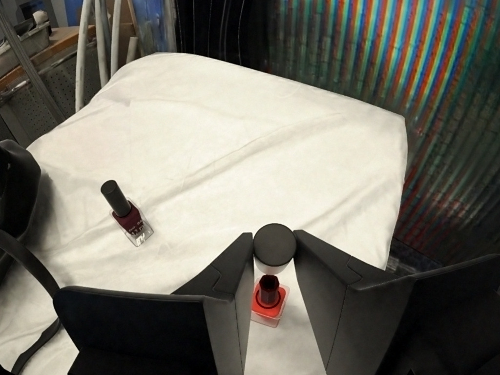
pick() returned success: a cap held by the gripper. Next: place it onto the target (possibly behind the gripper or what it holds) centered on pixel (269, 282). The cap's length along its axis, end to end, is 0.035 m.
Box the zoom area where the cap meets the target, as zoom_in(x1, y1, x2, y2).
zoom_in(200, 170, 340, 310)
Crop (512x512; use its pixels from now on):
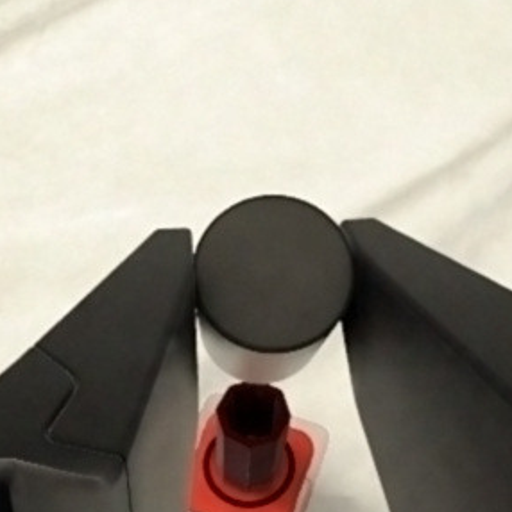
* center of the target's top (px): (253, 412)
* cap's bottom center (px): (261, 323)
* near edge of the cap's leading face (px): (256, 384)
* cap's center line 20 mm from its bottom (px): (267, 297)
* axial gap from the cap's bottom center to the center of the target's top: 35.1 mm
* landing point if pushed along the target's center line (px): (254, 409)
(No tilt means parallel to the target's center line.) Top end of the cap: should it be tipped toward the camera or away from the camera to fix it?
away
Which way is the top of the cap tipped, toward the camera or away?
toward
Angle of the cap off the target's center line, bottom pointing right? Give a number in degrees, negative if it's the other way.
-1.4
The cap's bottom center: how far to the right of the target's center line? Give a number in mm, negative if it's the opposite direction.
0.2
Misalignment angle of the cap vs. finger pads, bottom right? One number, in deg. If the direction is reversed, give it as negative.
1.6
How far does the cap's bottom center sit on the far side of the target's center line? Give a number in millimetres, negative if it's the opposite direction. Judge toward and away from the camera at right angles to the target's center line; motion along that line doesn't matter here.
0.6
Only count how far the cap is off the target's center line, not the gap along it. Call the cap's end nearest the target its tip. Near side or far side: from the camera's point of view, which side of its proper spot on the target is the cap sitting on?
Far side
